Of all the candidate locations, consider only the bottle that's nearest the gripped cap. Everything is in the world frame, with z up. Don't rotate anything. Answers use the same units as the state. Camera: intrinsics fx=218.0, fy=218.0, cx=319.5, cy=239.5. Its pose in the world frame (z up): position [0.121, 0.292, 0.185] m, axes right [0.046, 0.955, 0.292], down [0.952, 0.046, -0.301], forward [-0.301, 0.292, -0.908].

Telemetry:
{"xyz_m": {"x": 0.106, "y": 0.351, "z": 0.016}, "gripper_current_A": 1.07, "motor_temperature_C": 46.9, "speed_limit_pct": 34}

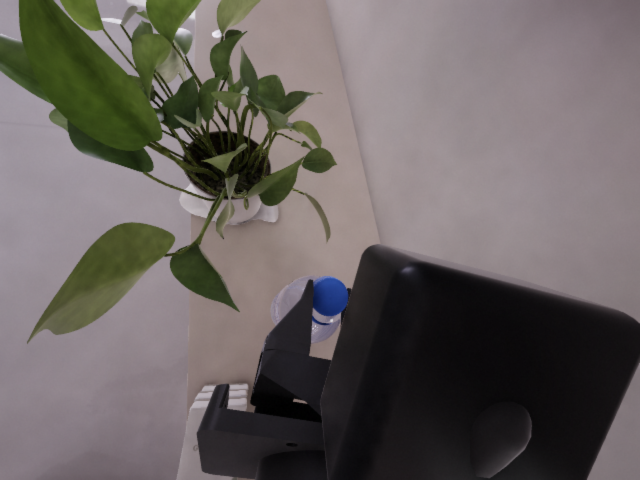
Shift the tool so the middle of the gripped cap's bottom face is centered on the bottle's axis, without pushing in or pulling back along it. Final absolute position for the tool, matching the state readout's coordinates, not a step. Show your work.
Now at {"x": 0.106, "y": 0.351, "z": 0.016}
Move by {"x": 0.009, "y": 0.003, "z": 0.000}
x: 0.106 + 0.009 = 0.115
y: 0.351 + 0.003 = 0.354
z: 0.016 + 0.000 = 0.016
Answer: {"x": 0.115, "y": 0.354, "z": 0.016}
